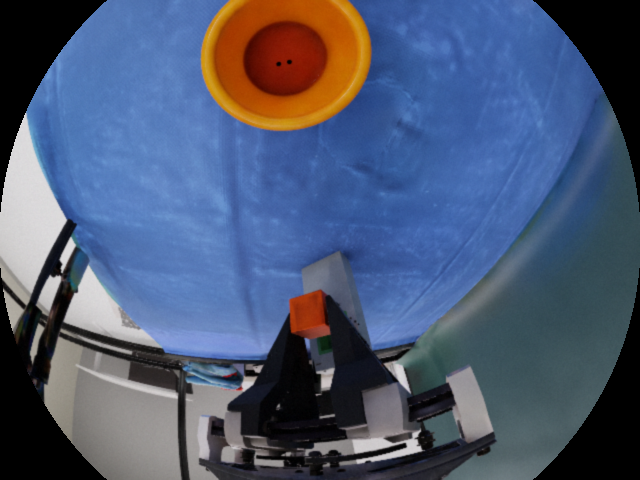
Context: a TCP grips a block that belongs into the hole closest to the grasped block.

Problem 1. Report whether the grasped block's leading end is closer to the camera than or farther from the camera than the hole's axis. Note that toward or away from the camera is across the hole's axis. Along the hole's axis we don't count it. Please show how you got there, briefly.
Leading end at [322, 320], hole at [332, 333]
Gap along the axis ≈ 27.5 mm
Pushed straight in, it lands at [338, 328]
Its miss has a component of 3.4 px closer to the camera
Scale that way ≈ 1.01 px/mm
Offset = 3.4 / 1.01 = 3.4 mm
So: closer

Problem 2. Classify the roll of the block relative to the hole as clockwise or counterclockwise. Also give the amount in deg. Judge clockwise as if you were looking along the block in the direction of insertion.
clockwise, 3°

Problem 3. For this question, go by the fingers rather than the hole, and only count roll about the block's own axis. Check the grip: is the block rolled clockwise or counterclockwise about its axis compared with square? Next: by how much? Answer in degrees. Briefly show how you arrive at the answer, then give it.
Across its leading end, its midline runs from [320, 305] to [324, 336]
Square in the fingers, that would run from [318, 305] to [325, 335]
So it's rolled about 5° clockwise
So: clockwise, 5°

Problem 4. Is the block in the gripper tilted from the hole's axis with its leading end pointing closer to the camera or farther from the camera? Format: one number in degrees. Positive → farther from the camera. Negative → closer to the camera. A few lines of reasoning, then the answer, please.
If it were straight, the block would be seen about 35° from end-on
It's seen about 30° from end-on
Its tail end leans 35 - 30 = 5° closer to the camera, so its leading end points farther from the camera
So: 5

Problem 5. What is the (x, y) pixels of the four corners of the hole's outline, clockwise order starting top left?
[317, 323], [343, 314], [349, 342], [321, 351]

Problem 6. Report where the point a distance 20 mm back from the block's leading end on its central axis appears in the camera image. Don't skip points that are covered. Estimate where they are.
[309, 312]

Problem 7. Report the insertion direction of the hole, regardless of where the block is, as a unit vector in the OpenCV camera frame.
[0.51, 0.55, 0.66]

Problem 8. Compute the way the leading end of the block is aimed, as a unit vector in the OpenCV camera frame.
[0.44, 0.54, 0.72]

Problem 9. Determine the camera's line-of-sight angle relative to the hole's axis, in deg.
31°

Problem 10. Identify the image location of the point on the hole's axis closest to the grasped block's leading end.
[315, 324]

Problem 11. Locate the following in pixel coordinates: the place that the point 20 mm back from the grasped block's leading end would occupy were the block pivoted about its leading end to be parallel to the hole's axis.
[307, 312]
